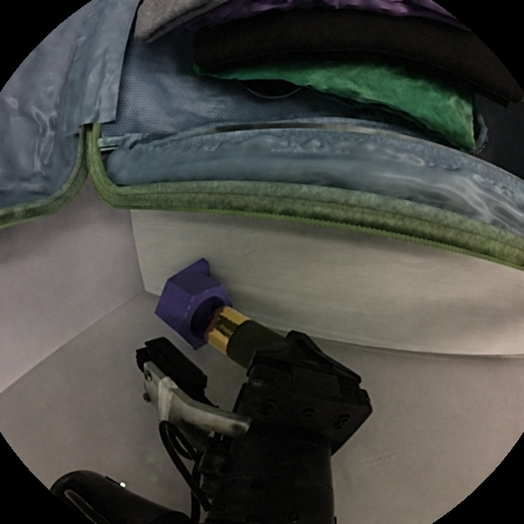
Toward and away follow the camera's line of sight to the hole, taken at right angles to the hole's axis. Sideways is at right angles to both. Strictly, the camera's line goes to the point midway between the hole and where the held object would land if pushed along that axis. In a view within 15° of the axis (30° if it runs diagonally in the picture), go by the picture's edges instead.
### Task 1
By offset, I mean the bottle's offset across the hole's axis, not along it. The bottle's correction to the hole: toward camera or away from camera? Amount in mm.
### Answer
Toward camera, 14.0 mm.
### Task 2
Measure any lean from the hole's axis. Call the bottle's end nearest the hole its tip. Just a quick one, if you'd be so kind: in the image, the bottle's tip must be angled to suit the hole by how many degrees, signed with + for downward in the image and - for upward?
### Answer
+2°
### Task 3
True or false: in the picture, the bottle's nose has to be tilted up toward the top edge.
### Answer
False
